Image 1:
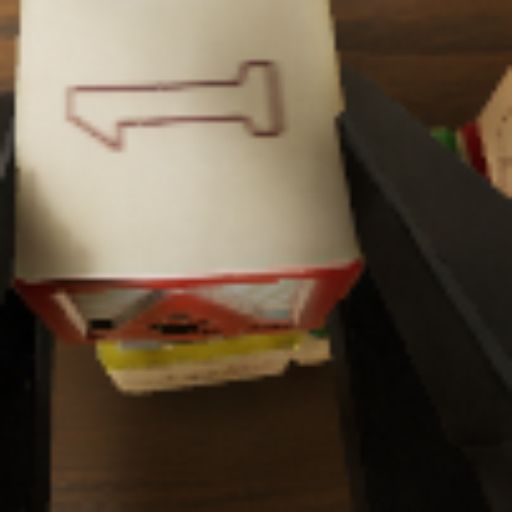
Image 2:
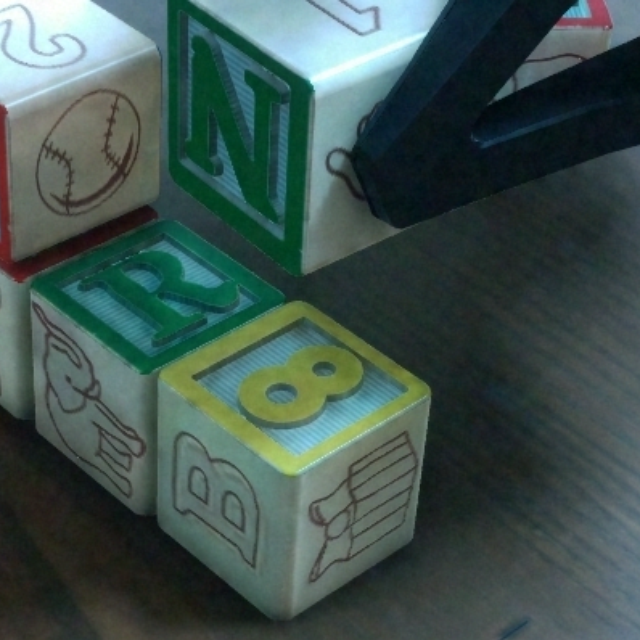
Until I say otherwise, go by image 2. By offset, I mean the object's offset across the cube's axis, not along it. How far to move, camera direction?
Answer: 0.9 mm toward the camera.
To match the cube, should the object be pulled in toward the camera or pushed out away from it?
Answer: Pulled in
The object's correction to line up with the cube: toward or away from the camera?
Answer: Toward
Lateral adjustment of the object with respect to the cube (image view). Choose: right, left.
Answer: Left
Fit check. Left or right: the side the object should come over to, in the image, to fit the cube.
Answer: Left
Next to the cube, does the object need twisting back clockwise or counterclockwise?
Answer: counterclockwise
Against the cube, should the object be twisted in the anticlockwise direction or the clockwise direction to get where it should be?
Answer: anticlockwise
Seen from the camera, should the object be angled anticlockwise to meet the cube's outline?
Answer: Yes
